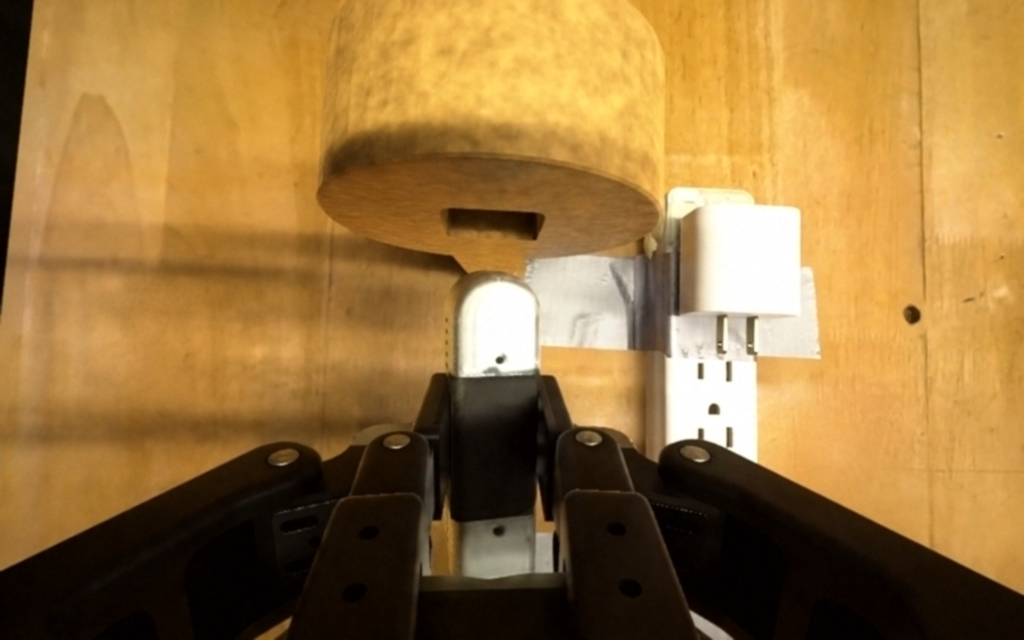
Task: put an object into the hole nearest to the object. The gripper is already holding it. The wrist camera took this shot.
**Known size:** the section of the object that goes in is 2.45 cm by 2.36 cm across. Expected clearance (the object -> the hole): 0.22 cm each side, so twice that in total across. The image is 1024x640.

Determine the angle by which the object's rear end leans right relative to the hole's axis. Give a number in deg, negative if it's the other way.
2
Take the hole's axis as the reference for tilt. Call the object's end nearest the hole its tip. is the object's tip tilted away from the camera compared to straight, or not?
no
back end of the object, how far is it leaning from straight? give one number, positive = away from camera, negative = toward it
+11°
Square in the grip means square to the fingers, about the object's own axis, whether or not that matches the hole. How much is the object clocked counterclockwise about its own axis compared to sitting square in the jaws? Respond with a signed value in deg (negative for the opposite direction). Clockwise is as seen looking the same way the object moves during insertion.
-10
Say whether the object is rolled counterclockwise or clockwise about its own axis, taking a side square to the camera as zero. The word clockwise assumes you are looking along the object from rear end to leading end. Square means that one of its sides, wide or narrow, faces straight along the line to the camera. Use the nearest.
clockwise
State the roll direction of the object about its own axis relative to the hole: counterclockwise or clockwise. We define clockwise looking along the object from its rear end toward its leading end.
clockwise
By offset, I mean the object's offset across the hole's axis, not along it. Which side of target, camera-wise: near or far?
Near.
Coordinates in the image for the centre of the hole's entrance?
[492, 226]
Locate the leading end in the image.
[491, 270]
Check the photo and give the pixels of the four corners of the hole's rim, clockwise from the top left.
[436, 207], [548, 212], [536, 240], [447, 236]
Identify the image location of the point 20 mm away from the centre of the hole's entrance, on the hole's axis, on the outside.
[489, 296]
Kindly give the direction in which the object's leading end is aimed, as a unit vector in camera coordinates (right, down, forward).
[0.01, -0.99, -0.11]
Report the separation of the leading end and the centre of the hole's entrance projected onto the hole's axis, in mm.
14 mm
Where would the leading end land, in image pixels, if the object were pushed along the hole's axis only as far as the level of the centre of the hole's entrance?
[493, 220]
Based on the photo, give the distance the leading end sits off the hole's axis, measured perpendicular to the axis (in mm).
5 mm
